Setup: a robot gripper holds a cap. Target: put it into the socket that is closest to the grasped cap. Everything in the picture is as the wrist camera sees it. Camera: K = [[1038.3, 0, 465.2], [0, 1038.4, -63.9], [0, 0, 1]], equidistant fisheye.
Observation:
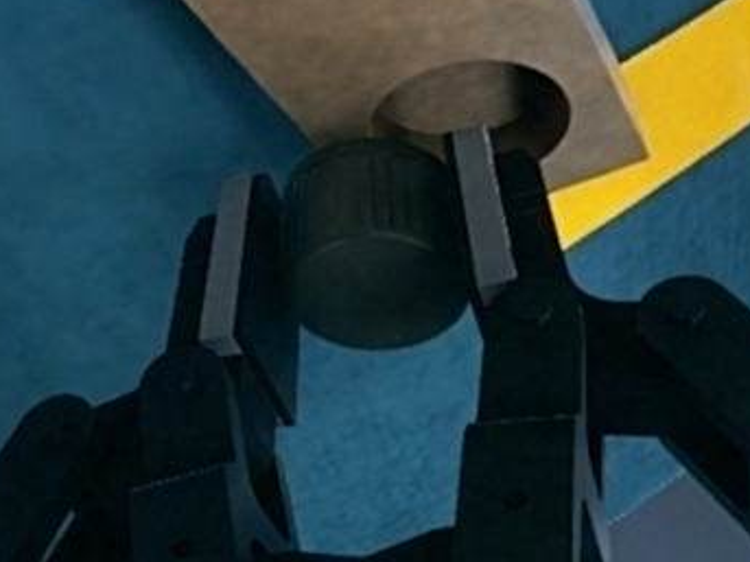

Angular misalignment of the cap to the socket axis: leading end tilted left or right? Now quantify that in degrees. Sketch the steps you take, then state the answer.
Leading end at (372, 205)
10 mm back along its center line: (375, 251)
If it were straight, that would be at (378, 258)
The difference has a component of 1.5 px left
At about 6.35 px/mm, that's 1.5 / 6.35 = 0.2 mm
Its rear end leans asin(0.2 / 10) = 1° that way, so its leading end points right
Answer: Right, 1°

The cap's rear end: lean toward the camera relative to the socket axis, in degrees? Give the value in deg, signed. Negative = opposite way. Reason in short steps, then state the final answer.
If it were straight, the cap would be seen about 58° from end-on
It's seen about 47° from end-on
Its rear end leans 58 - 47 = 11° toward the camera, so its leading end points away from the camera
Answer: 11

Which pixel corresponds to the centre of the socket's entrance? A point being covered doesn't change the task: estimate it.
(470, 128)

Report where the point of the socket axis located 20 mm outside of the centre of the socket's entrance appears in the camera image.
(488, 227)

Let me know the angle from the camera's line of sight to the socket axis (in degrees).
54°

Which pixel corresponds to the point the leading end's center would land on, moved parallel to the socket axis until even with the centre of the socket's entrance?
(367, 145)
